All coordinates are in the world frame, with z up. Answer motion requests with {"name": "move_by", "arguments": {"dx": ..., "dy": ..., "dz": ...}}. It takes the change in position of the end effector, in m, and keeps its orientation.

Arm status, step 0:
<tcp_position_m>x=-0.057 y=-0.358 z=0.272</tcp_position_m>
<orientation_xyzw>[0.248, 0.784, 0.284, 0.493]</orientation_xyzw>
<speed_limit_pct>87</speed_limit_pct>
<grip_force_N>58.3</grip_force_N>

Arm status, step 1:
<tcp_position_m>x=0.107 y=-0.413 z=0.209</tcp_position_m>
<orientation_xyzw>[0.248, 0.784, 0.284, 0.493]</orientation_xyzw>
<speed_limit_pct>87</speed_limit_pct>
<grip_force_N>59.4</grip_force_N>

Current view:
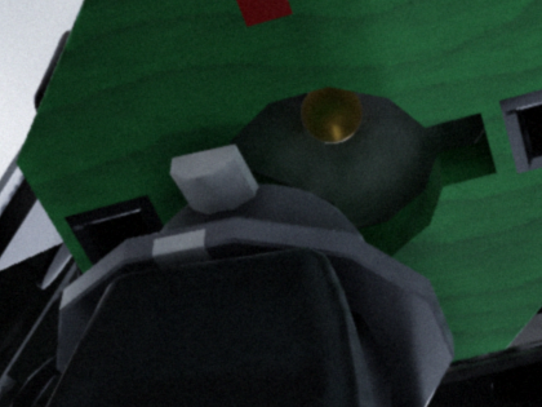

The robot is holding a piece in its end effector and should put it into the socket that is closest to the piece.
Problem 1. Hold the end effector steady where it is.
{"name": "move_by", "arguments": {"dx": 0.000, "dy": 0.000, "dz": 0.000}}

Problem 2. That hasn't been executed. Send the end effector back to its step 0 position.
{"name": "move_by", "arguments": {"dx": -0.164, "dy": 0.055, "dz": 0.063}}
